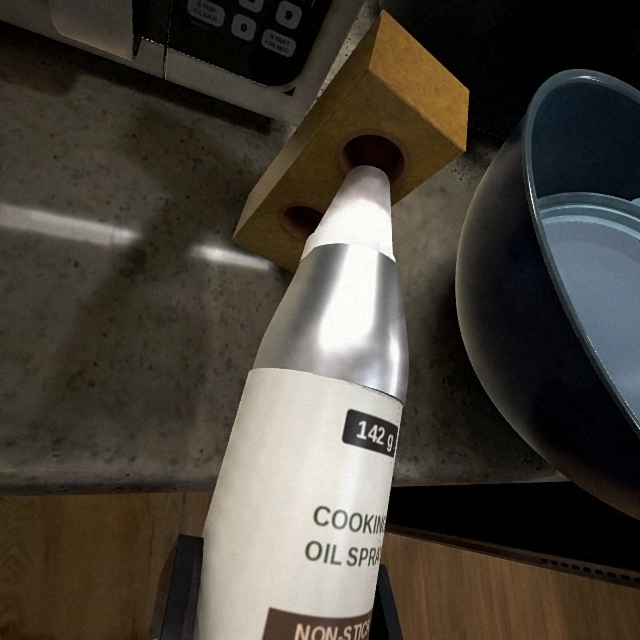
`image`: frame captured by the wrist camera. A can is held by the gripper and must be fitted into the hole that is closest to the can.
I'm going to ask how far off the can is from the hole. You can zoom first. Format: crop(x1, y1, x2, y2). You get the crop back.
crop(220, 70, 480, 330)
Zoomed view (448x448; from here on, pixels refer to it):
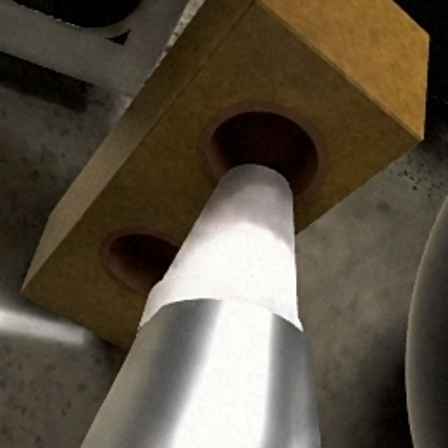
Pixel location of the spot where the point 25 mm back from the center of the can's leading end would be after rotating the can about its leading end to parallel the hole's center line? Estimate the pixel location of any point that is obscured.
[240, 262]
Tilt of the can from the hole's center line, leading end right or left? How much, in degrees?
1° right
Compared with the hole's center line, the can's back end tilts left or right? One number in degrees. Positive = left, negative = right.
1
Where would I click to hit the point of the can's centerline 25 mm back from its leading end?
[238, 269]
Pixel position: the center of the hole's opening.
[262, 160]
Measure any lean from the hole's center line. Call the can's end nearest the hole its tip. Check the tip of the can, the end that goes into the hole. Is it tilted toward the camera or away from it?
Toward the camera
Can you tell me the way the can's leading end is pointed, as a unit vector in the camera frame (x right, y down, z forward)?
[0.22, -0.92, 0.34]
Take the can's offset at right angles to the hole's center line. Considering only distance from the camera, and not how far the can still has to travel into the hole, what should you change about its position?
Move it closer to the camera
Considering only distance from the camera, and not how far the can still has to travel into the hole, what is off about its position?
It is too far from the camera
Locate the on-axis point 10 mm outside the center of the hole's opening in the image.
[256, 189]
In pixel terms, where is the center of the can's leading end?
[257, 184]
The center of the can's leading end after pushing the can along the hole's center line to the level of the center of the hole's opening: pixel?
[260, 166]
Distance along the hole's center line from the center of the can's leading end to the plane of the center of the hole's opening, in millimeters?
6 mm
